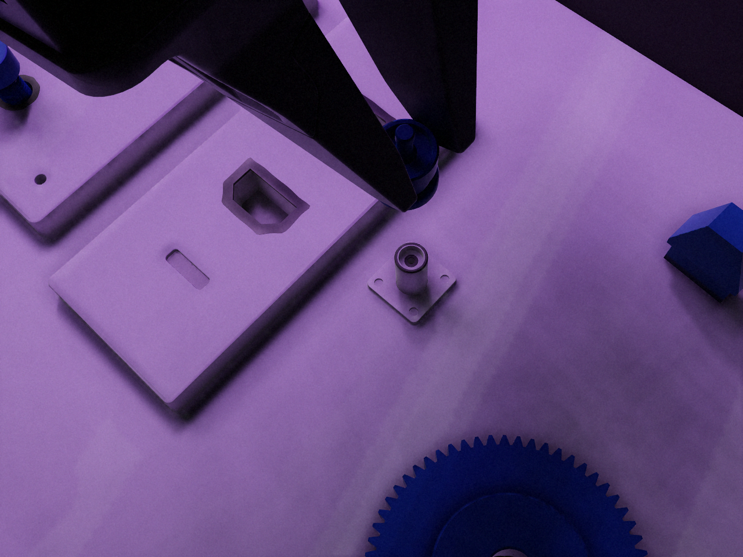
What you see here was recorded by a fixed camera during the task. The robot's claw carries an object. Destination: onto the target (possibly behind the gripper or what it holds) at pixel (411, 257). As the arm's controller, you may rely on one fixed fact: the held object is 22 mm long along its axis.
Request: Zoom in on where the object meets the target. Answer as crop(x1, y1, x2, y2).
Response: crop(290, 60, 520, 290)
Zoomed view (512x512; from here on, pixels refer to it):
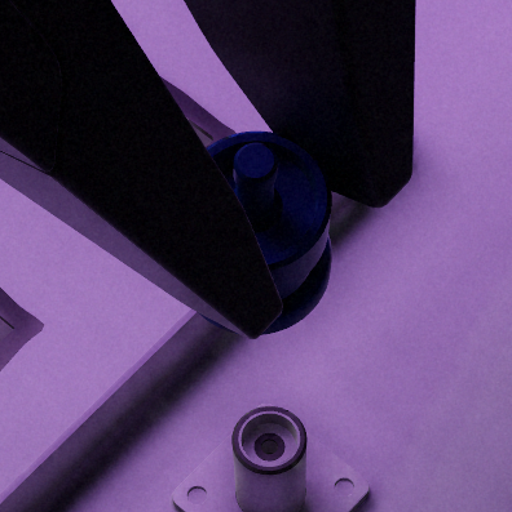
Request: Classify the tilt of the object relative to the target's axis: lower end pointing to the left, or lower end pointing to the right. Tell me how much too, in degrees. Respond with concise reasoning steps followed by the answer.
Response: Lower end at (255, 267)
20 mm back along its center line: (254, 173)
If it were straight, that would be at (250, 149)
The difference has a component of 3.4 px to the right
At about 11.74 px/mm, that's 3.4 / 11.74 = 0.3 mm
Its tail end leans asin(0.3 / 20) = 1° that way, so its lower end points to the left
Final answer: 1° left
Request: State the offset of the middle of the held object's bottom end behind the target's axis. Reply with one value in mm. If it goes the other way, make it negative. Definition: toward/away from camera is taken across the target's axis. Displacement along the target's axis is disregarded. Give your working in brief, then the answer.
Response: Lower end at (255, 267), target at (269, 438)
Gap along the axis ≈ 30.6 mm
Pushed straight on, it lands at (259, 405)
Its miss has a component of 32.8 px away from the viewer
Scale that way ≈ 8.09 px/mm
Offset = 32.8 / 8.09 = 4.1 mm
Final answer: 4.1
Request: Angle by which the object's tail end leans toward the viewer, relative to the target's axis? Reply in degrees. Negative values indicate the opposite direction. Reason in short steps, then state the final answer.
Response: Lower end at (255, 267)
20 mm back along its center line: (254, 173)
If it were straight, that would be at (250, 149)
The difference has a component of 23.4 px toward the viewer
At about 9.89 px/mm, that's 23.4 / 9.89 = 2.4 mm
Its tail end leans asin(2.4 / 20) = 7° that way, so its lower end points away from the viewer
Final answer: 7
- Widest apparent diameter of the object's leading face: 152 px
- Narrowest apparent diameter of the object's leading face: 138 px
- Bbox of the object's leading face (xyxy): [179, 198, 330, 337]
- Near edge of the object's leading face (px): (257, 338)
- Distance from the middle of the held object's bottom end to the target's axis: 4.2 mm
